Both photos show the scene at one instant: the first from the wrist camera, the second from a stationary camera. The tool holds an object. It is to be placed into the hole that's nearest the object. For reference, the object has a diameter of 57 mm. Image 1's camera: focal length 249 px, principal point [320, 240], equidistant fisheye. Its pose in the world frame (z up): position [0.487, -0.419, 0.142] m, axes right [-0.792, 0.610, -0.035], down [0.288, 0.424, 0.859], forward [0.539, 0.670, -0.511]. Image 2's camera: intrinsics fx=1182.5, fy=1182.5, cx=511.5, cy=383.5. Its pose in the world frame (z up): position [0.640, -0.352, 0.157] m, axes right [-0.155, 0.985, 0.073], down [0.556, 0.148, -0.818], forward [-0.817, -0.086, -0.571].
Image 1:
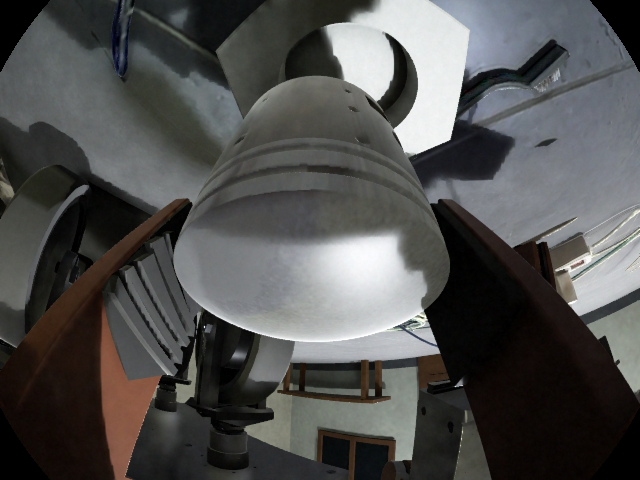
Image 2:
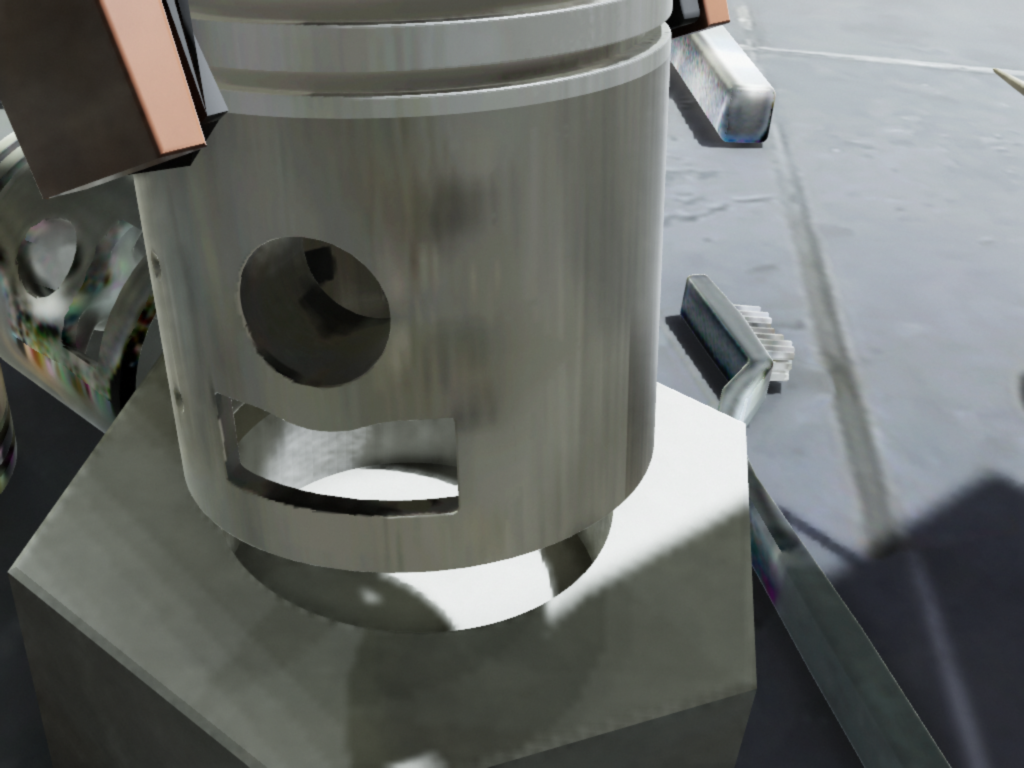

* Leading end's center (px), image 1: [316, 149]
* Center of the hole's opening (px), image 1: [349, 89]
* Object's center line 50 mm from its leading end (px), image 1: [311, 260]
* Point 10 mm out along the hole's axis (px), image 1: [350, 99]
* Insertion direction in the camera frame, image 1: [0.03, -0.86, 0.51]
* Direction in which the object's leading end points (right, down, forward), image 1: [0.01, -0.77, 0.64]
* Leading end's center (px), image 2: [421, 435]
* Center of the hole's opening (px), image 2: [418, 486]
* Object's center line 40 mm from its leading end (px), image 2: [401, 113]
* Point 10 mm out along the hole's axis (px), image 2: [420, 432]
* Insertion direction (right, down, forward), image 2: [-0.07, 0.82, 0.57]
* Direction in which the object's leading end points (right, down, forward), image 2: [0.02, 0.89, 0.46]
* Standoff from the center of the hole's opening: 2.4 cm
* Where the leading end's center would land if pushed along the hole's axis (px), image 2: [416, 577]
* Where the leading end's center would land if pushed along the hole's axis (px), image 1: [318, 116]
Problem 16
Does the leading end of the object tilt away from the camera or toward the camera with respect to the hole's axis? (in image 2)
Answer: Toward
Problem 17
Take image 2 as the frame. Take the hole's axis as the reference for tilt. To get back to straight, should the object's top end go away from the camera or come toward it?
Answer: Toward
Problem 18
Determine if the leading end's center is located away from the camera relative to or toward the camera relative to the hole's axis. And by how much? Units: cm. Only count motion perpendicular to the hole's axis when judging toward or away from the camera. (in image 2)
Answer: Toward, 1.9 cm
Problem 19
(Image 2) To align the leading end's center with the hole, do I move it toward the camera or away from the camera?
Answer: Away
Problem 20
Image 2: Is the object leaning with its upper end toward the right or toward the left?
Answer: Its upper end is leaning toward the left.
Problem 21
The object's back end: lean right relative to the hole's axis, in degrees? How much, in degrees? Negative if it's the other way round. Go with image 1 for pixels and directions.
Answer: +2
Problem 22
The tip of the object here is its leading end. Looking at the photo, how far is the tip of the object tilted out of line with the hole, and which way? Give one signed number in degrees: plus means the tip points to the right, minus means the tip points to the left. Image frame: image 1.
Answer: -2°
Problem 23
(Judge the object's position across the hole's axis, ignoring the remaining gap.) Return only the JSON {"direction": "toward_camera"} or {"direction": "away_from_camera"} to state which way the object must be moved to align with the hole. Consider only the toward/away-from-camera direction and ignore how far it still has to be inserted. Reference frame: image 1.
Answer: {"direction": "toward_camera"}
